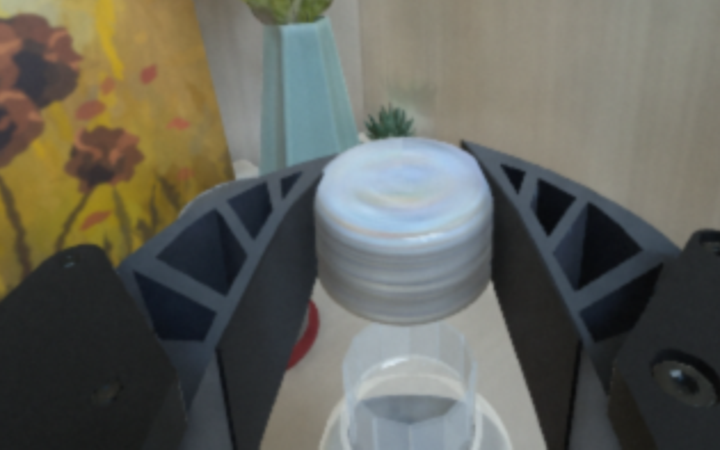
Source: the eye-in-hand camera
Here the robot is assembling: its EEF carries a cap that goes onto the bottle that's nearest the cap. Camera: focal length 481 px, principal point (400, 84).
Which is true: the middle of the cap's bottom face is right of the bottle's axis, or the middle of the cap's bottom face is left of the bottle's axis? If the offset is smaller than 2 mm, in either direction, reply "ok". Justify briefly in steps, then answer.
Leading end at (405, 253), bottle at (409, 363)
Gap along the axis ≈ 36.8 mm
Pushed straight on, it lands at (409, 372)
Its miss has a component of 0.1 px right
Scale that way ≈ 3.85 px/mm
Offset = 0.1 / 3.85 = 0.0 mm
Answer: ok
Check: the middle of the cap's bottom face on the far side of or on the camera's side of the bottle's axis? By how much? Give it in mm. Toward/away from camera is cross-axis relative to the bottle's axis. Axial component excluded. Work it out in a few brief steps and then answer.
Leading end at (405, 253), bottle at (409, 363)
Gap along the axis ≈ 36.8 mm
Pushed straight on, it lands at (409, 372)
Its miss has a component of 9.0 px towards the camera
Scale that way ≈ 3.39 px/mm
Offset = 9.0 / 3.39 = 2.7 mm
Answer: 2.7 mm to the camera's side
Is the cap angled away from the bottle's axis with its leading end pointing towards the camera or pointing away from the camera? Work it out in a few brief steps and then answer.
Leading end at (405, 253)
20 mm back along its center line: (403, 180)
If it were straight, that would be at (402, 177)
The difference has a component of 3.3 px towards the camera
At about 2.33 px/mm, that's 3.3 / 2.33 = 1.4 mm
Its back end leans asin(1.4 / 20) = 4° that way, so its leading end points away from the camera
Answer: away
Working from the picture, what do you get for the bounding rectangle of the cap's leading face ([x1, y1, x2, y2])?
[315, 199, 495, 328]
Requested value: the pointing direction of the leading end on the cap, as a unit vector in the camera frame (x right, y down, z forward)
[0.02, 0.92, 0.39]
